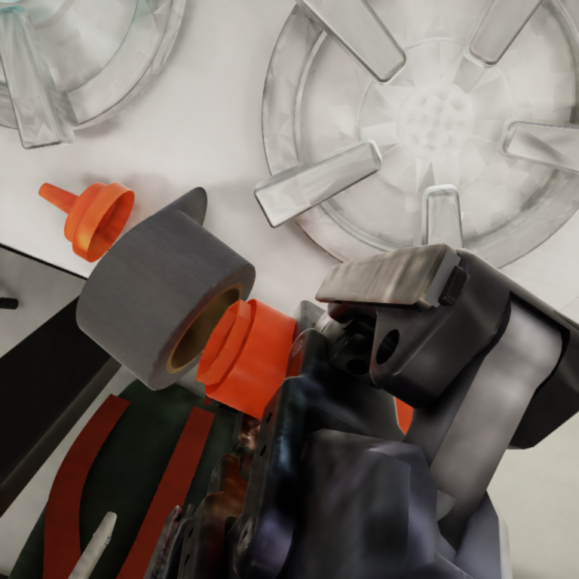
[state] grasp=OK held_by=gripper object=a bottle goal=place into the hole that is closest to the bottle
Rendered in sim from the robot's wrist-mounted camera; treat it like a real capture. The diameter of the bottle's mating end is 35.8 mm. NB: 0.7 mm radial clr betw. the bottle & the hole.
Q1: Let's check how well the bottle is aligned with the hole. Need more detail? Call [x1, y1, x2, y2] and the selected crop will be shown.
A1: [70, 190, 320, 440]
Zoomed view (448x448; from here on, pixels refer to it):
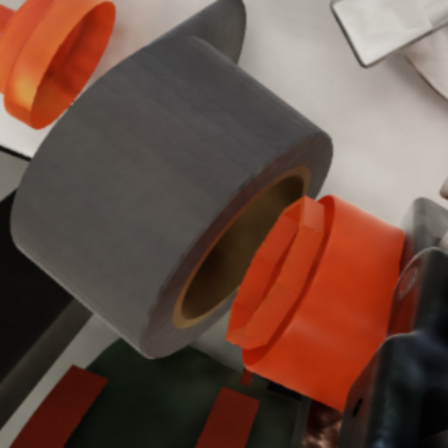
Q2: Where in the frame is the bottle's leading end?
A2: (265, 267)
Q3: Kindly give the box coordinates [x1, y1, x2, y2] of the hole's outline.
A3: [181, 175, 303, 319]
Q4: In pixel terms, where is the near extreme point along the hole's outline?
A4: (225, 231)
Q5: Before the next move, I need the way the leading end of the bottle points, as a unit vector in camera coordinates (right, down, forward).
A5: [-0.84, -0.47, -0.28]
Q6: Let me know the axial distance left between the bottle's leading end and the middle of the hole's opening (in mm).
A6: 10.4 mm
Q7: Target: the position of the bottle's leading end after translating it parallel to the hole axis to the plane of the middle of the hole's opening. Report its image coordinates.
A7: (222, 232)
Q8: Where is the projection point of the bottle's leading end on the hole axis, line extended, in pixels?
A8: (283, 278)
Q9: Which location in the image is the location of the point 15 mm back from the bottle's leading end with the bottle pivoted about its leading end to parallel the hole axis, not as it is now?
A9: (328, 318)
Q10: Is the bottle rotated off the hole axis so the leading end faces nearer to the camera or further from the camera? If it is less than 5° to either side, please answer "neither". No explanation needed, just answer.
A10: nearer
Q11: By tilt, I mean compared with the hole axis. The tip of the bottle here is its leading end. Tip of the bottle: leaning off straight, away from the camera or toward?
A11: Toward
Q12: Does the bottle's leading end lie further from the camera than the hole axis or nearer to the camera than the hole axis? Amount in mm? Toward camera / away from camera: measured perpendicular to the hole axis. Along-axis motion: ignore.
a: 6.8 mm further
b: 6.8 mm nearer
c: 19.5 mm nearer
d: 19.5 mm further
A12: c
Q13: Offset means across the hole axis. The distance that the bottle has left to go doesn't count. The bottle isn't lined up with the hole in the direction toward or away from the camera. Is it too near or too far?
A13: Too near
